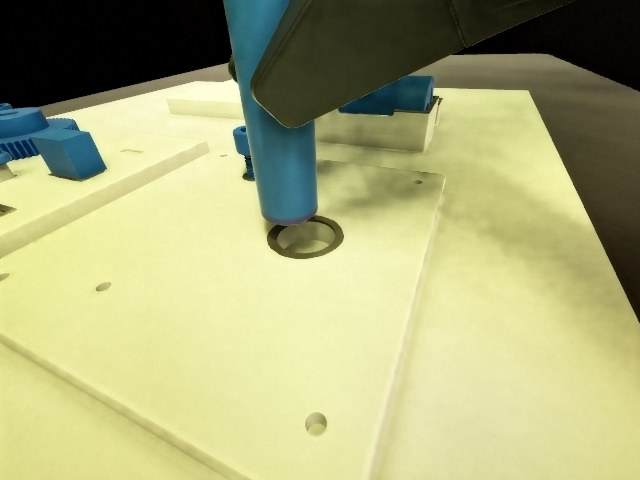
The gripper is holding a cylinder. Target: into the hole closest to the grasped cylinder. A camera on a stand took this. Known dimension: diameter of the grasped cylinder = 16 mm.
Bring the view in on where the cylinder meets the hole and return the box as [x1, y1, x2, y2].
[130, 0, 460, 330]
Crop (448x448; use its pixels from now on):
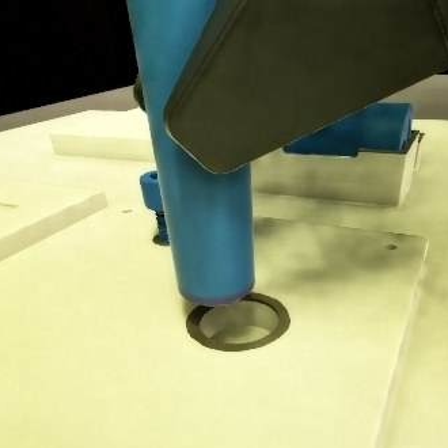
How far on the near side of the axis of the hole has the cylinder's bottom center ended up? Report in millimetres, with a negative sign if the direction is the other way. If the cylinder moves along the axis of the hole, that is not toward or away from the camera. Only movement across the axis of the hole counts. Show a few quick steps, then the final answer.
Bottom at (216, 284), hole at (238, 318)
Gap along the axis ≈ 7.1 mm
Pushed straight in, it lands at (220, 312)
Its miss has a component of 7.6 px to the far side
Scale that way ≈ 2.61 px/mm
Offset = 7.6 / 2.61 = 2.9 mm
=> -2.9
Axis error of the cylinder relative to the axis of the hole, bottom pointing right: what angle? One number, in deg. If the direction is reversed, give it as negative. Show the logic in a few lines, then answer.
Bottom at (216, 284)
30 mm back along its center line: (200, 129)
If it were straight, that would be at (197, 127)
The difference has a component of 2.5 px right
At about 6.12 px/mm, that's 2.5 / 6.12 = 0.4 mm
Its back end leans asin(0.4 / 30) = 1° that way, so its bottom points left
=> -1
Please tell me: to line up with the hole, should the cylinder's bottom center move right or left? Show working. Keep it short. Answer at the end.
Bottom at (216, 284), hole at (238, 318)
Gap along the axis ≈ 7.1 mm
Pushed straight in, it lands at (220, 312)
Its miss has a component of 18.1 px left
Scale that way ≈ 4.64 px/mm
Offset = 18.1 / 4.64 = 3.9 mm
=> Right
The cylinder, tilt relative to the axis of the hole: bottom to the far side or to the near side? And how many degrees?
Far side, 3°
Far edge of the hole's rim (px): (236, 297)
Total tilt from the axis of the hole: 3°
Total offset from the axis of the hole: 4.9 mm
